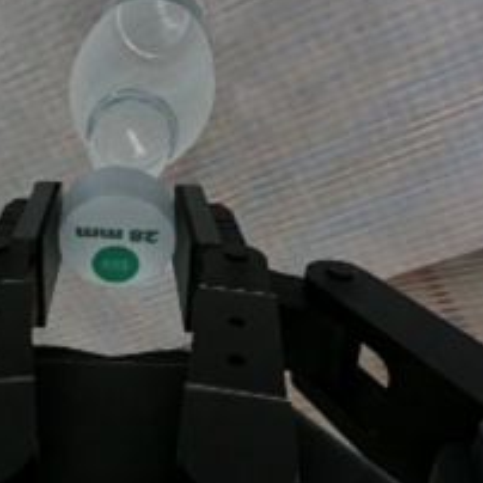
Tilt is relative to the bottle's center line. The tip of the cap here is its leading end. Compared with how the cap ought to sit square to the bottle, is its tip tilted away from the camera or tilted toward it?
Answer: Toward it

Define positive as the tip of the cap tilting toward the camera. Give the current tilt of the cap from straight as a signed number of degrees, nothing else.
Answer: 6

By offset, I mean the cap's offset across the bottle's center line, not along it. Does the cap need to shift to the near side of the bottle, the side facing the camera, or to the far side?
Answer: near

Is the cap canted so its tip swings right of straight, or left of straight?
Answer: Left
